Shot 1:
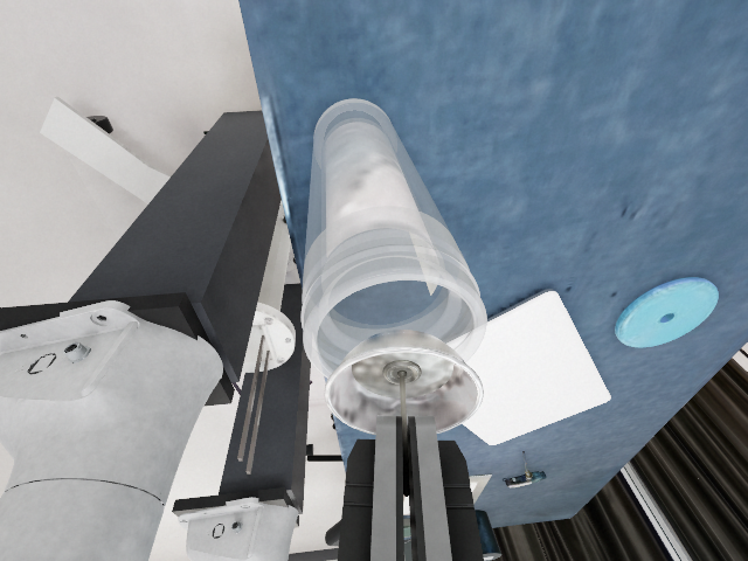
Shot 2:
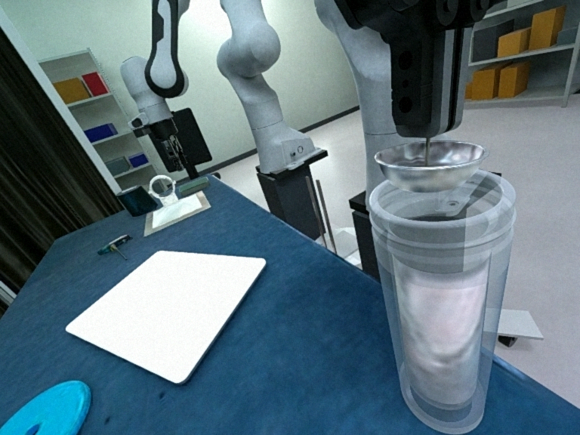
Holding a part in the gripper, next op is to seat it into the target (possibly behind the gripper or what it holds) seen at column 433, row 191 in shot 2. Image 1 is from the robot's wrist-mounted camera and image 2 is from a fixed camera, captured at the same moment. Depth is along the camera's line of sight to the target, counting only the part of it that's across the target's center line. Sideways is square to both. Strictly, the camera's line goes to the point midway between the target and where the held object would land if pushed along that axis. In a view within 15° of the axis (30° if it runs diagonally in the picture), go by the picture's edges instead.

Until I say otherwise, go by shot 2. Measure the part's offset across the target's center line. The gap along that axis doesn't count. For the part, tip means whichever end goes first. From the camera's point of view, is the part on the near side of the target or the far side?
The far side.
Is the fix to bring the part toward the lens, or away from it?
Toward the lens, 1.2 mm.
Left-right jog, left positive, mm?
-3.5 mm
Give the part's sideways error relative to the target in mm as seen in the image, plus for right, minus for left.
-3.5 mm
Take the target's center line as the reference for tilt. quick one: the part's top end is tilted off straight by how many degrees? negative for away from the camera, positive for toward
-5°
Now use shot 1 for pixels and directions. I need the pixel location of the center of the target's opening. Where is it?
(396, 342)
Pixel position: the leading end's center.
(401, 360)
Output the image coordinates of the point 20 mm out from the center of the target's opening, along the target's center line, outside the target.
(406, 395)
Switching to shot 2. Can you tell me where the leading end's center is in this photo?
(425, 182)
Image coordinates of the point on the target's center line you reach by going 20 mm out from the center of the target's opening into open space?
(433, 152)
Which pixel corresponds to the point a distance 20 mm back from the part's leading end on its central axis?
(428, 141)
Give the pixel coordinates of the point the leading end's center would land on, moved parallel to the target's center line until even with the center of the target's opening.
(425, 190)
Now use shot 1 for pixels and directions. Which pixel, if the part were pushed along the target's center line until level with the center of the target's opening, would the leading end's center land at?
(399, 348)
